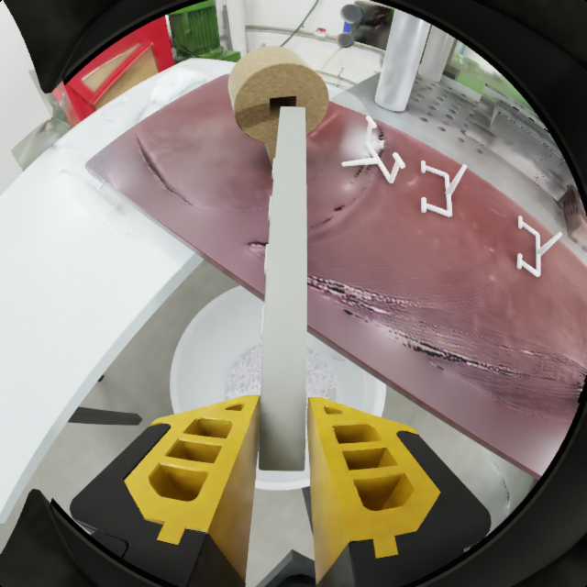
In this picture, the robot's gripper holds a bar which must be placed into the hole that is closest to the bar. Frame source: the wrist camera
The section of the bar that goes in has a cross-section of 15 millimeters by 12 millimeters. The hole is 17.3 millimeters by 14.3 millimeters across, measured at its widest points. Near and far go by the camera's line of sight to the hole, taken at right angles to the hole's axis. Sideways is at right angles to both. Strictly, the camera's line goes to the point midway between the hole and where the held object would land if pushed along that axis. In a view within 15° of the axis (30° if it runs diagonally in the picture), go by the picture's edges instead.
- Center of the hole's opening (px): (282, 106)
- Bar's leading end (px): (292, 114)
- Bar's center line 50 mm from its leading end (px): (290, 166)
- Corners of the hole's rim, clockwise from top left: (269, 98), (296, 95), (295, 113), (270, 116)
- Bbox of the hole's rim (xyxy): [269, 95, 296, 116]
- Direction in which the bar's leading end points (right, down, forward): [0.02, -0.93, 0.37]
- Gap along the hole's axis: 13.0 mm
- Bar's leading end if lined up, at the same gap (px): (287, 115)
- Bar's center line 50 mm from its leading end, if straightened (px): (317, 161)
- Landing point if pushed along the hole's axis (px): (287, 105)
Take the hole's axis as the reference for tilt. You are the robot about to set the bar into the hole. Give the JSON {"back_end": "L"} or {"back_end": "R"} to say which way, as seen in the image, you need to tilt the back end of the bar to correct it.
{"back_end": "R"}
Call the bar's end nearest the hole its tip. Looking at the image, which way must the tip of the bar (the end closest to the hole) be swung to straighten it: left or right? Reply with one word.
left
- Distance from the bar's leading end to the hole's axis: 3.0 mm
